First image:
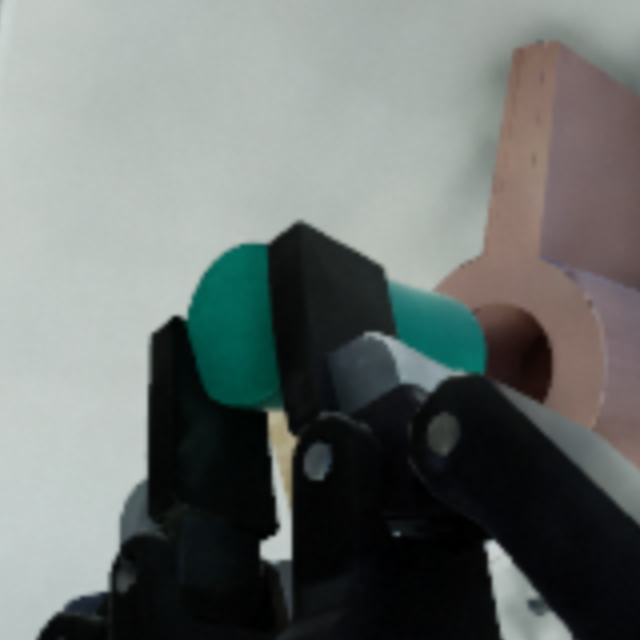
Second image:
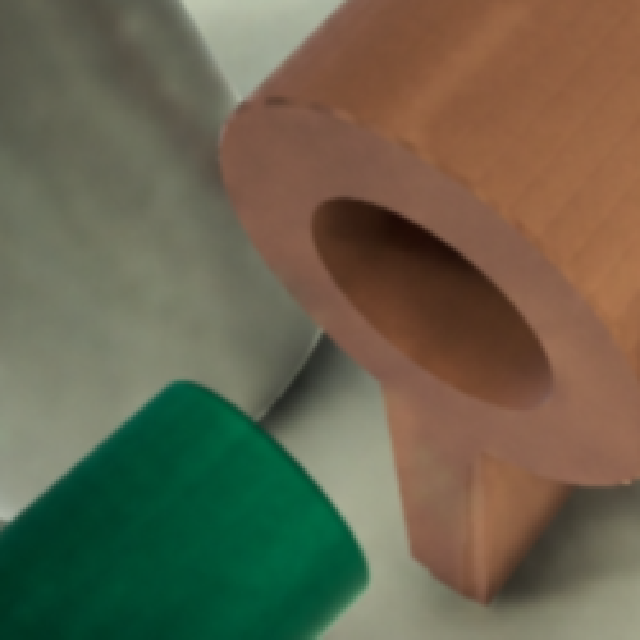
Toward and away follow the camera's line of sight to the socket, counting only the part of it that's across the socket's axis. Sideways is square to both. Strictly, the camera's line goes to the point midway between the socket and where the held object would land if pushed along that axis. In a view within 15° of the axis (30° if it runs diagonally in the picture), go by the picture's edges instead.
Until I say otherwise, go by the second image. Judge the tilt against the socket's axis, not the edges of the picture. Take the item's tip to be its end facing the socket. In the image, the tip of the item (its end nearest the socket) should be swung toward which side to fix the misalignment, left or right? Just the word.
left

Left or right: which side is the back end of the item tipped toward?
Left

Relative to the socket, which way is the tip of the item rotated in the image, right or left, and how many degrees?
Right, 6.5 degrees
